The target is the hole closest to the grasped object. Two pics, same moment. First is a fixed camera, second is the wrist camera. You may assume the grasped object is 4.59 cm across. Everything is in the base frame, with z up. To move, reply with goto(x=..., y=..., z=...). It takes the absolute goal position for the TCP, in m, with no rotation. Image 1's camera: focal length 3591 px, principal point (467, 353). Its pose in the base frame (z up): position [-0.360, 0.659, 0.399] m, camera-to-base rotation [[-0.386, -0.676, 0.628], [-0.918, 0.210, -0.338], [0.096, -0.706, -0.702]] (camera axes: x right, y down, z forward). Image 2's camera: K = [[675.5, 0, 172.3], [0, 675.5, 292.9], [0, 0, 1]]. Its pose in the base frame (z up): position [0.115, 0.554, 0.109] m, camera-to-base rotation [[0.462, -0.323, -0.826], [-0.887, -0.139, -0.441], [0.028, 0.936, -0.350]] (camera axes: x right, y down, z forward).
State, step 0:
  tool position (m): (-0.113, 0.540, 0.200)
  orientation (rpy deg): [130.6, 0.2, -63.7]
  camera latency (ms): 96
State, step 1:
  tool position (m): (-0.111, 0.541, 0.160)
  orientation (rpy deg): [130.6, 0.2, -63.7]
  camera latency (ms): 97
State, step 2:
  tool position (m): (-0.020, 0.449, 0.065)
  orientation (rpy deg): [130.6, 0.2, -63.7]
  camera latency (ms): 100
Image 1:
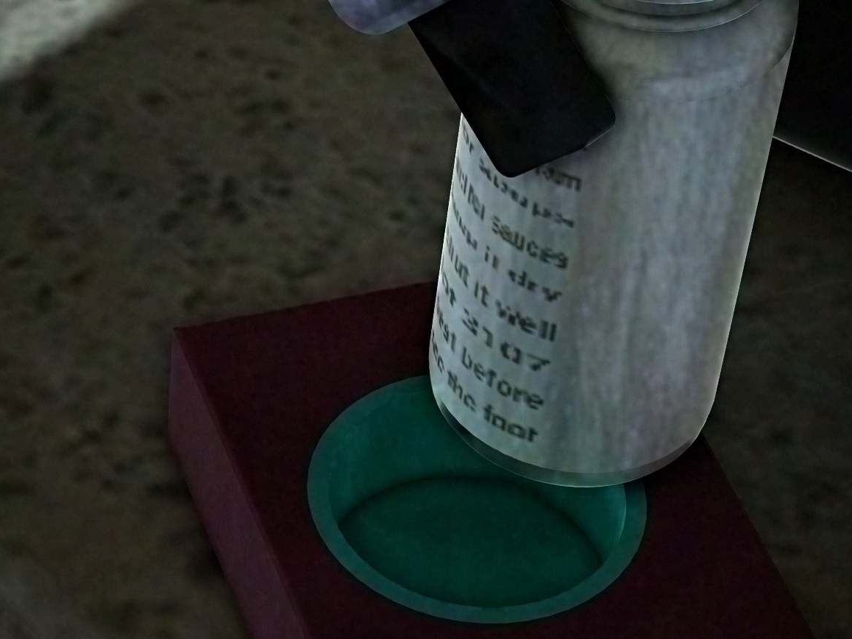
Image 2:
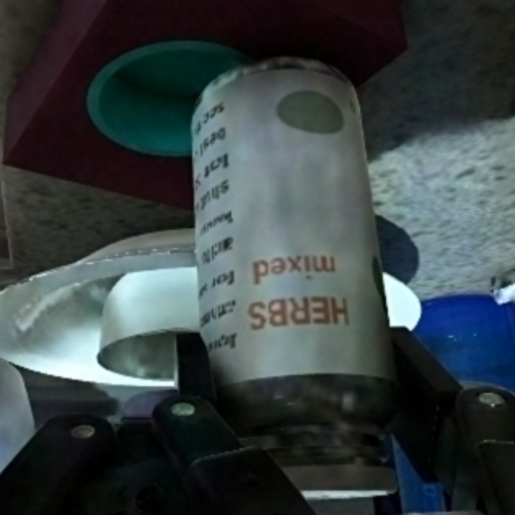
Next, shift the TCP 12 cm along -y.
goto(x=-0.020, y=0.329, z=0.065)
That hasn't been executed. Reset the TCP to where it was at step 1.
goto(x=-0.111, y=0.541, z=0.160)
